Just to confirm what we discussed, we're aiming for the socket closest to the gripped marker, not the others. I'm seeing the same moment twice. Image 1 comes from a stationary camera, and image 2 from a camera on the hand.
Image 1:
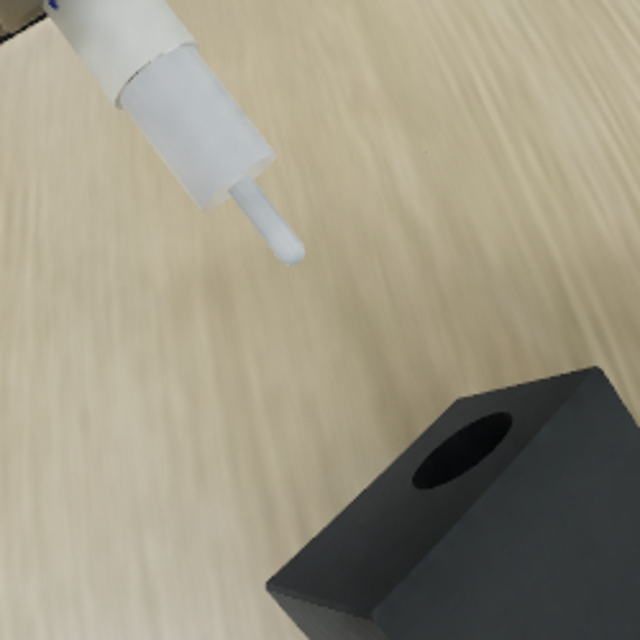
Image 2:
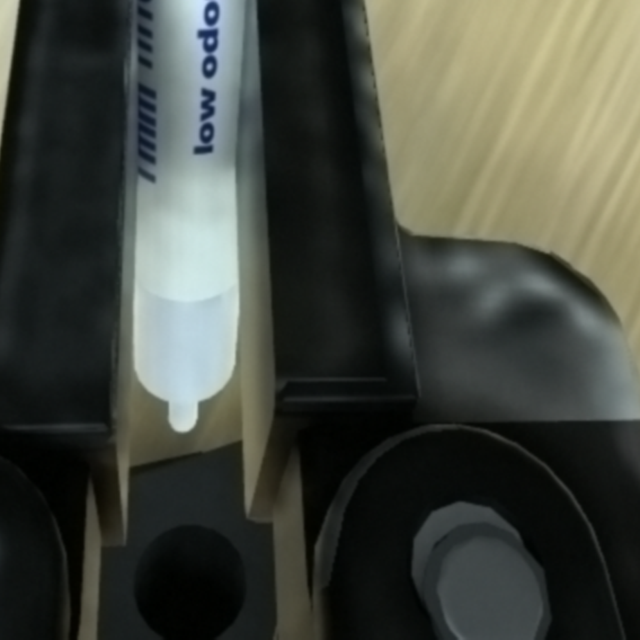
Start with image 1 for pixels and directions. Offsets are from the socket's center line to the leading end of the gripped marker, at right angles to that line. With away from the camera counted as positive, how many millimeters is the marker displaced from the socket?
2 mm

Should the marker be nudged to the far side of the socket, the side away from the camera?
No

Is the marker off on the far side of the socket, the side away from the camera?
Yes

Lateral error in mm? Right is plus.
-2 mm
